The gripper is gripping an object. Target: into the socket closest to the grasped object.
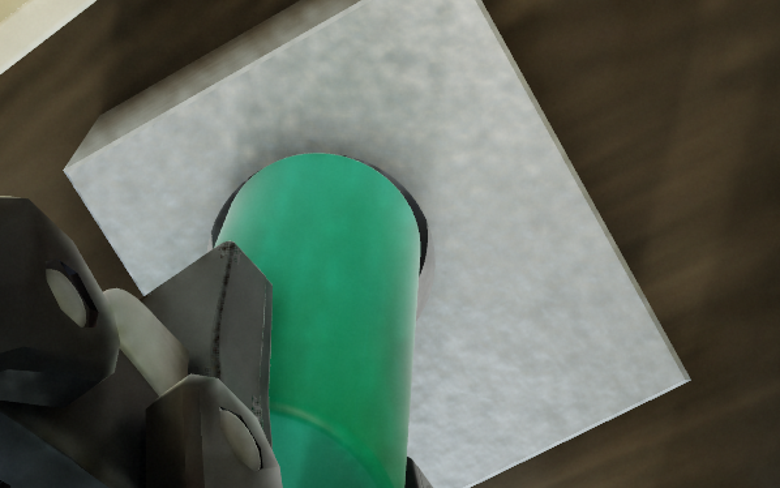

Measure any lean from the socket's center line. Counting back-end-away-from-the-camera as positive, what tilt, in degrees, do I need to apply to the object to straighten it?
-7 degrees
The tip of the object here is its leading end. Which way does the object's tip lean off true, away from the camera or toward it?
Toward
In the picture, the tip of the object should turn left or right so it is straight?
left
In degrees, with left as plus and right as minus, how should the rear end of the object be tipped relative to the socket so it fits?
-8°
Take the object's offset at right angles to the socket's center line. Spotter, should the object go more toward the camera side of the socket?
No
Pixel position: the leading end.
(321, 241)
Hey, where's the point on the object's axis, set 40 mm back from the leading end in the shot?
(282, 400)
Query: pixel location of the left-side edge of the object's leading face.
(224, 238)
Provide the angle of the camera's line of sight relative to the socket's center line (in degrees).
21 deg
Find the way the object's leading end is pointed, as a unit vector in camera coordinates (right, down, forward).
[0.18, -0.35, 0.92]
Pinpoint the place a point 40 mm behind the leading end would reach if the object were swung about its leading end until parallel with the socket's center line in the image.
(327, 363)
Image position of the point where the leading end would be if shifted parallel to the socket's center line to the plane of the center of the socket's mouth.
(321, 234)
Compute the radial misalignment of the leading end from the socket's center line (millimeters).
4.7 mm
